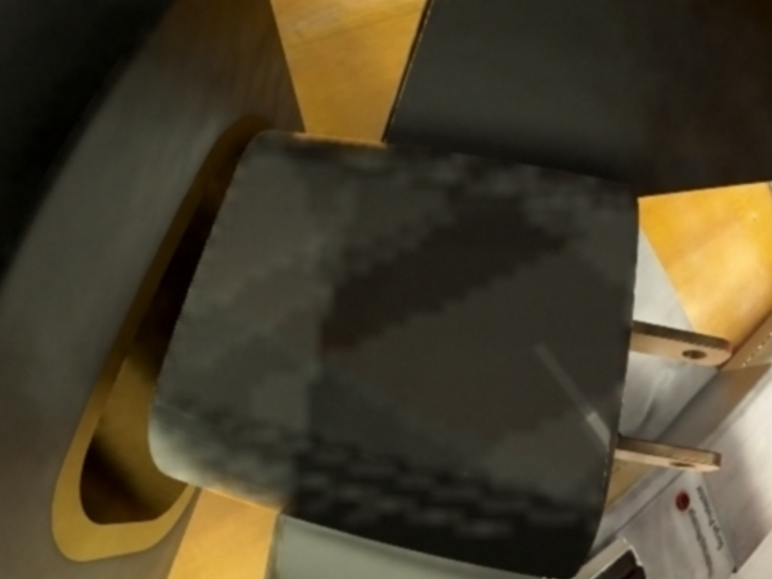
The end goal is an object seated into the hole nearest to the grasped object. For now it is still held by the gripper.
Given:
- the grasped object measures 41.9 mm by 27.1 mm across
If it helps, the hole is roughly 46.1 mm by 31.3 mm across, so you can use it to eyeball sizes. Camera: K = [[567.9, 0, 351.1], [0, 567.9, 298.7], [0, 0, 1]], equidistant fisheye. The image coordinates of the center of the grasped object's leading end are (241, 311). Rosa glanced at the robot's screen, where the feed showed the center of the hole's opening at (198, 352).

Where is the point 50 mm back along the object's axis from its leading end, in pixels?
(664, 397)
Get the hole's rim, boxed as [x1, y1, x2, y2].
[80, 158, 282, 523]
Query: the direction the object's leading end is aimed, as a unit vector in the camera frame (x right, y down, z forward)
[-0.95, -0.19, 0.24]
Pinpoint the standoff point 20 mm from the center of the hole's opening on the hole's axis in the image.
(349, 410)
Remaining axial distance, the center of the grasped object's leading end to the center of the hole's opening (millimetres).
3.7 mm
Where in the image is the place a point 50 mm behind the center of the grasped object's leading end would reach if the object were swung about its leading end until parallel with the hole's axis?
(641, 447)
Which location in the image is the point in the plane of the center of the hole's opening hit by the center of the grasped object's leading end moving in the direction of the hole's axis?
(215, 301)
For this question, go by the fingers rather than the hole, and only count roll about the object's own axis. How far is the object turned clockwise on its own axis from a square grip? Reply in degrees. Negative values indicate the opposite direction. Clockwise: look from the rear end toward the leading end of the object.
+2.9
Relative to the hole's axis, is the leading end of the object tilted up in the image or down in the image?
Down
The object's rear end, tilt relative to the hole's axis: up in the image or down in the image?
Up
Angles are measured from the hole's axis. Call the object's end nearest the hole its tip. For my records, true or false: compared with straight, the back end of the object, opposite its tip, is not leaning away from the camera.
True
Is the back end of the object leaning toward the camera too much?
Yes
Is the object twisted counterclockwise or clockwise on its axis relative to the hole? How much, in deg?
Clockwise, 1.1 degrees
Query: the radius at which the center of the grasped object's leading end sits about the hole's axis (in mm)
6.6 mm
